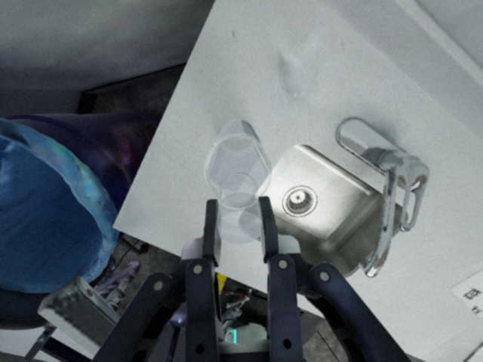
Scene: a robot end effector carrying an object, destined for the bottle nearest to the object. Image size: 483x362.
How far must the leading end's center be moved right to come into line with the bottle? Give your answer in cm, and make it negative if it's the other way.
-0.05
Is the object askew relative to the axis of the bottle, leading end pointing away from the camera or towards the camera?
Towards
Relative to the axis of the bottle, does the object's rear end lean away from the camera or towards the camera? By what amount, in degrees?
11° away
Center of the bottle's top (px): (238, 190)
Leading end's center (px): (239, 209)
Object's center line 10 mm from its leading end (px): (239, 219)
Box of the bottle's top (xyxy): [218, 172, 258, 208]
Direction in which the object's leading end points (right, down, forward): [-0.03, -0.54, 0.84]
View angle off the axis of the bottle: 25°
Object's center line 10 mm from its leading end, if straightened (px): (239, 217)
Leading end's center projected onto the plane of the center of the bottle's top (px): (238, 191)
